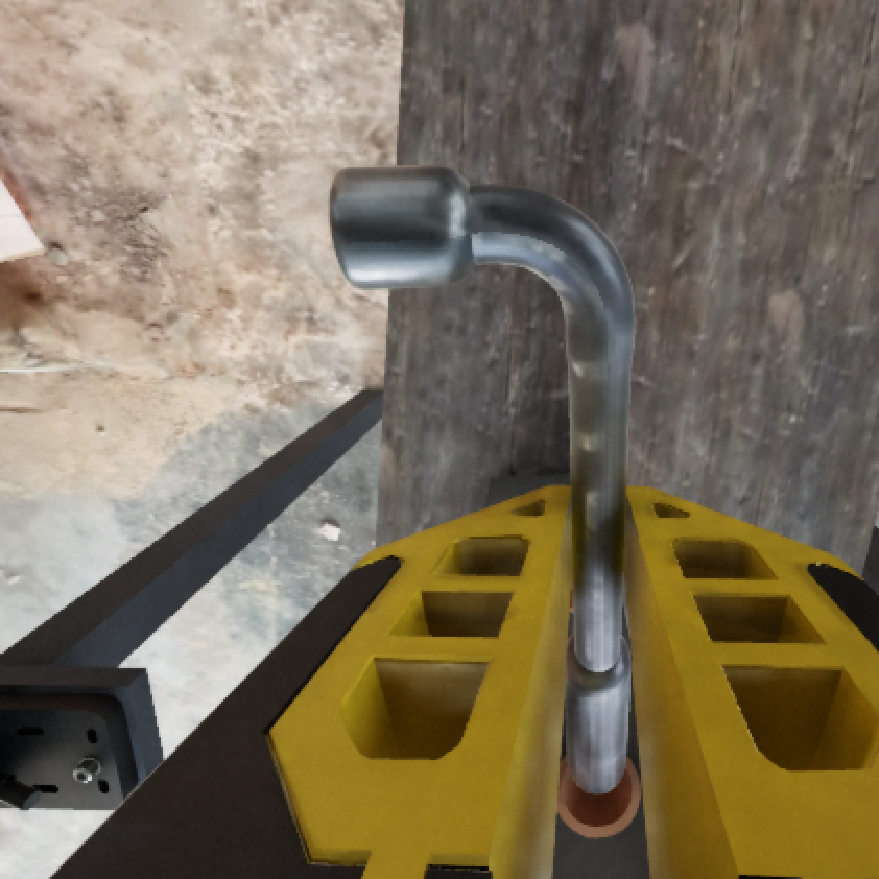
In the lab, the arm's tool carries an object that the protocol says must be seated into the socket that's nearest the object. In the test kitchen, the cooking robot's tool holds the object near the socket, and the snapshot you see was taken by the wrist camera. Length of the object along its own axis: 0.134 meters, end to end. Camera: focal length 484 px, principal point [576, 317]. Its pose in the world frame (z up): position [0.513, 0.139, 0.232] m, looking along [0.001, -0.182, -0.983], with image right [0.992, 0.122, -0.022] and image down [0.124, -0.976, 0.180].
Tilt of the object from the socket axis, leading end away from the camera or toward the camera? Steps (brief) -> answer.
Leading end at [596, 758]
50 mm back along its center line: [593, 613]
If it were straight, that would be at [596, 568]
The difference has a component of 39.2 px toward the camera
At about 3.58 px/mm, that's 39.2 / 3.58 = 10.9 mm
Its back end leans asin(10.9 / 50) = 13° that way, so its leading end points away from the camera
Answer: away
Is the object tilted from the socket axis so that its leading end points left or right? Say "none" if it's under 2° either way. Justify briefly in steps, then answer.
Leading end at [596, 758]
50 mm back along its center line: [593, 613]
If it were straight, that would be at [596, 568]
The difference has a component of 2.9 px left
At about 4.89 px/mm, that's 2.9 / 4.89 = 0.6 mm
Its back end leans asin(0.6 / 50) = 1° that way, so its leading end points right
Answer: none
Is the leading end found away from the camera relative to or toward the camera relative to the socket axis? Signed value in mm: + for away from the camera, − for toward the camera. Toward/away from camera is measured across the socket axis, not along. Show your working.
Leading end at [596, 758], socket at [596, 785]
Gap along the axis ≈ 2.2 mm
Pushed straight in, it lands at [596, 766]
Its miss has a component of 19.7 px away from the camera
Scale that way ≈ 4.81 px/mm
Offset = 19.7 / 4.81 = 4.1 mm
Answer: 4.1
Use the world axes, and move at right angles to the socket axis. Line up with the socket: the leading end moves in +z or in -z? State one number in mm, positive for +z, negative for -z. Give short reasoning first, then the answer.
Move right ≈ 0.0 mm, along [0.99, 0.13, 0.02]
Move away from the camera ≈ -4.1 mm, along [0.02, 0.00, -1.00]
z: 0.0 × 0.02 + -4.1 × -1.0 = 4.1 mm
Answer: 4.1
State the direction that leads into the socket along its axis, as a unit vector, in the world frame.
[0.13, -0.99, 0.00]
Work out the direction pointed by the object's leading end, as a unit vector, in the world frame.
[0.14, -0.97, -0.22]
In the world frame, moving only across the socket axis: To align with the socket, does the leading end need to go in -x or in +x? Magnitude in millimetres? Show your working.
Move right ≈ 0.0 mm, along [0.99, 0.13, 0.02]
Move away from the camera ≈ -4.1 mm, along [0.02, 0.00, -1.00]
x: 0.0 × 0.99 + -4.1 × 0.02 = -0.1 mm
Answer: -x, 0.1 mm
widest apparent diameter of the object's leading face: 73 px
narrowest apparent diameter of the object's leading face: 59 px
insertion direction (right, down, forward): [0.01, 0.98, 0.18]
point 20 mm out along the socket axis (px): [596, 712]
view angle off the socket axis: 36°
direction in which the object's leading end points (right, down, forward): [0.03, 0.92, 0.39]
